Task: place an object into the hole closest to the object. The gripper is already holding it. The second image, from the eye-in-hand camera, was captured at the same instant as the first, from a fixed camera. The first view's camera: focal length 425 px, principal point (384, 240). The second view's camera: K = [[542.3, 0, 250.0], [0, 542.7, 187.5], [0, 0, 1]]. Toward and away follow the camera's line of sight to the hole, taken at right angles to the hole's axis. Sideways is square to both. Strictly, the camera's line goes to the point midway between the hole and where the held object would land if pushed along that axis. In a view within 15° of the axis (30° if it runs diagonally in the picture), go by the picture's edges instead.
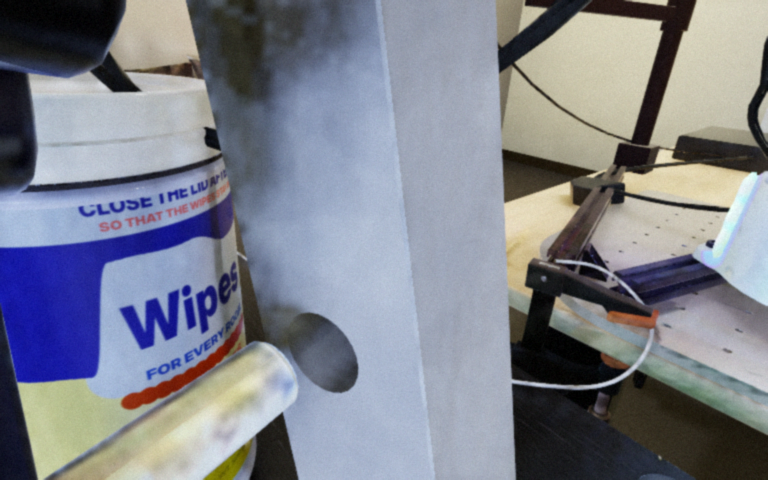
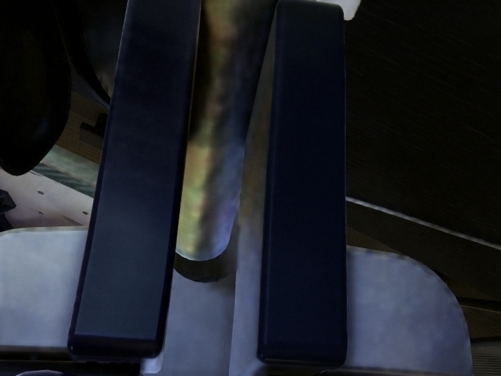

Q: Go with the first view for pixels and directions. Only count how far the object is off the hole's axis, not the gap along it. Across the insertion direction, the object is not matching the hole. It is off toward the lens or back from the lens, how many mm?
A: Toward the lens, 3 mm.
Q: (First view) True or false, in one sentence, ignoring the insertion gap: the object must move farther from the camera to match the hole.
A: True, it must move farther from the camera.
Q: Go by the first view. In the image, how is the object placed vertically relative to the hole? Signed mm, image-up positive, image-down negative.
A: +3 mm
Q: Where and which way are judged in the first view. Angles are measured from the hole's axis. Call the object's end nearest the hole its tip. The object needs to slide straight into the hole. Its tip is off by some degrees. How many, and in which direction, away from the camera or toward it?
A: 7 degrees, toward the camera.
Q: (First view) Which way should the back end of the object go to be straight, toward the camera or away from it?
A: Toward the camera, by 7°.
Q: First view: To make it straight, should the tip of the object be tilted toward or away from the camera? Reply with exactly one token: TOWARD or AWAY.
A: AWAY
